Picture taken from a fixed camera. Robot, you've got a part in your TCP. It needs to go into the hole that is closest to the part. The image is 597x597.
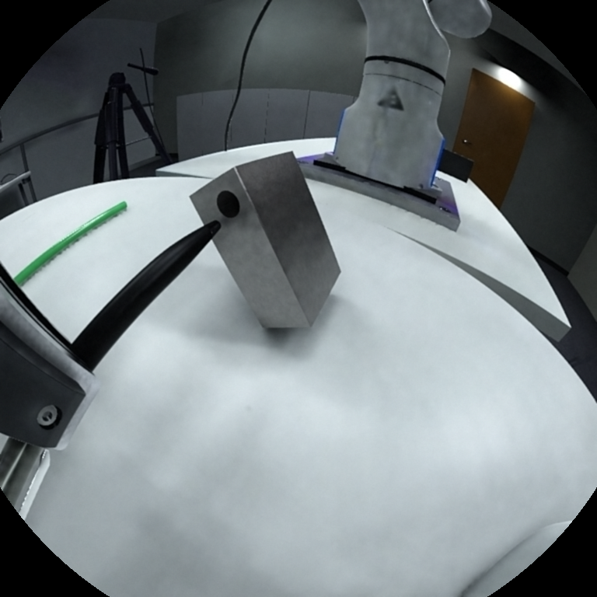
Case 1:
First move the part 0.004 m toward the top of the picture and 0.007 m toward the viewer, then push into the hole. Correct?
Not yet. Tilt the part's tail end 5.0° toward the top of the picture and 3.7° toward the viewer, pivoting on its leading end. Then make that move, and slide it straight in.

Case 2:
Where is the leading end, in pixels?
(217, 224)

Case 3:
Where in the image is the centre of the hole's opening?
(227, 204)

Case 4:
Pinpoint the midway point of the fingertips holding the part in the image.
(62, 395)

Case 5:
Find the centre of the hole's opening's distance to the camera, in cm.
8.1 cm

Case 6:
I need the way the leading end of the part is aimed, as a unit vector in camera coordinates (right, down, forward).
[0.42, -0.67, 0.61]

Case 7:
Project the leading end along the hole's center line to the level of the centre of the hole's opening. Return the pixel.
(220, 222)
